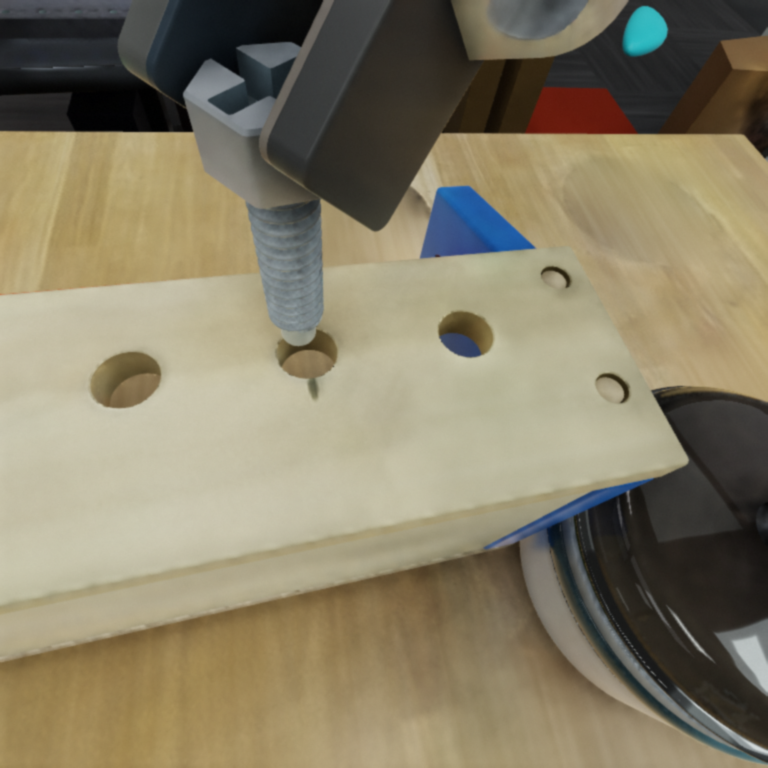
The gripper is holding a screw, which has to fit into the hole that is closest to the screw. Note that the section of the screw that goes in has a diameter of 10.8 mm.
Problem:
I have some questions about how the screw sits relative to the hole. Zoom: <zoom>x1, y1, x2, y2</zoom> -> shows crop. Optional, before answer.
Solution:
<zoom>170, 150, 460, 440</zoom>
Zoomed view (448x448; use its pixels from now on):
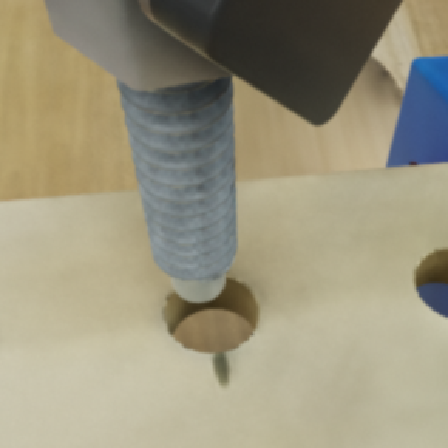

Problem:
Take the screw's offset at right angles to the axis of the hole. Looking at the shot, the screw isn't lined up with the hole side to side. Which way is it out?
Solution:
Left

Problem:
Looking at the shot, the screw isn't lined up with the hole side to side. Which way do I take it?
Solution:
Right

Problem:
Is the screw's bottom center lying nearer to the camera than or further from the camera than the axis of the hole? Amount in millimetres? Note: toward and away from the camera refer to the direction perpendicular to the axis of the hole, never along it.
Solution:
1.6 mm nearer
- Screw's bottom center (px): (199, 282)
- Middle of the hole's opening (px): (212, 311)
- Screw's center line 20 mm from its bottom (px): (187, 184)
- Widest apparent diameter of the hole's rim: 93 px
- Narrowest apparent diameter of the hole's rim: 78 px
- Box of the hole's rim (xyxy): [164, 274, 258, 352]
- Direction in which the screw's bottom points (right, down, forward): [-0.10, 0.47, 0.88]
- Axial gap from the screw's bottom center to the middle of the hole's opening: 10.2 mm
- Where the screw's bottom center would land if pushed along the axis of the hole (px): (202, 321)
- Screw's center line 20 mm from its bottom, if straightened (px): (189, 182)
